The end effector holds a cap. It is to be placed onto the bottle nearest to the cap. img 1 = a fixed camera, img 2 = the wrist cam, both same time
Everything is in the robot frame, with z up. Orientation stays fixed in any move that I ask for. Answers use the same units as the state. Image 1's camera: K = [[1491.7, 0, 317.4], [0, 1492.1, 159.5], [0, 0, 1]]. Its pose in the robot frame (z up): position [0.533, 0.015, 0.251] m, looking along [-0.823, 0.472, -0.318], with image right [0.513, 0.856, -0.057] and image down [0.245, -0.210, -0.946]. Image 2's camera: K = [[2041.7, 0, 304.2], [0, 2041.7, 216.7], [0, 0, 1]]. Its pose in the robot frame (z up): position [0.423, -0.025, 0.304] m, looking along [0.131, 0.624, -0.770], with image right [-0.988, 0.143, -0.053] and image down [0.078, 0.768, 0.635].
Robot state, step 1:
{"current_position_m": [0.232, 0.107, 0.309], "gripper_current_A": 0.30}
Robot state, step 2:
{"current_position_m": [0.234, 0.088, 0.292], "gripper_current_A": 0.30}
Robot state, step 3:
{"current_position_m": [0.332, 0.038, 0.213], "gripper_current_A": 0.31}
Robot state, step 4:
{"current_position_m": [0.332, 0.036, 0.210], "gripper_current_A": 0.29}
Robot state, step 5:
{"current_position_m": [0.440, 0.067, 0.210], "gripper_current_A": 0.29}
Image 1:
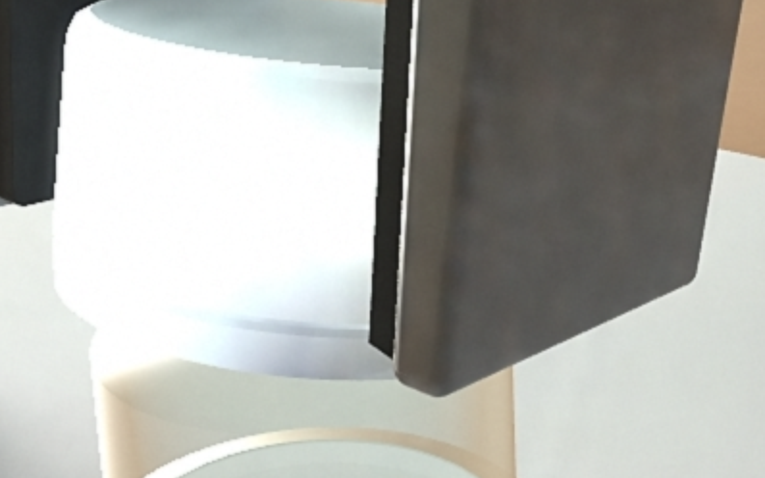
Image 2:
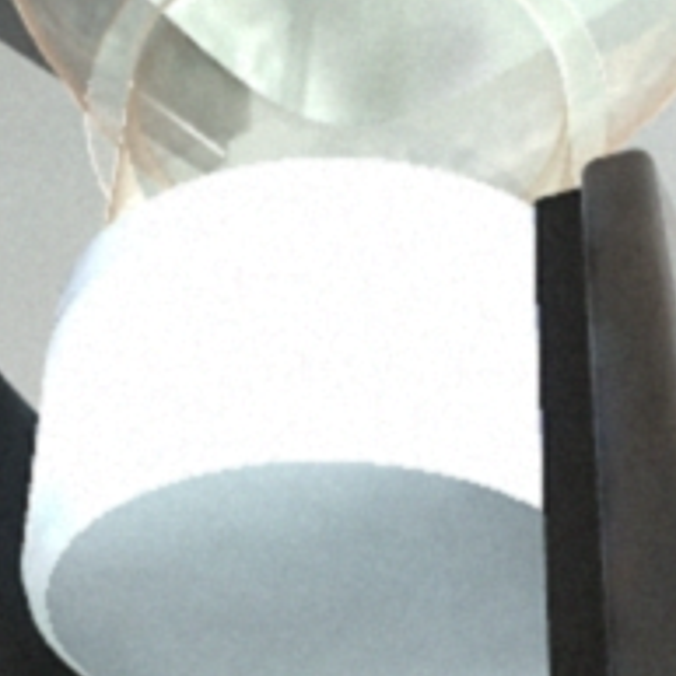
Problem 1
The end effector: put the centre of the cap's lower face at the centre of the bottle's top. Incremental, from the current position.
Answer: [0.000, 0.000, -0.003]
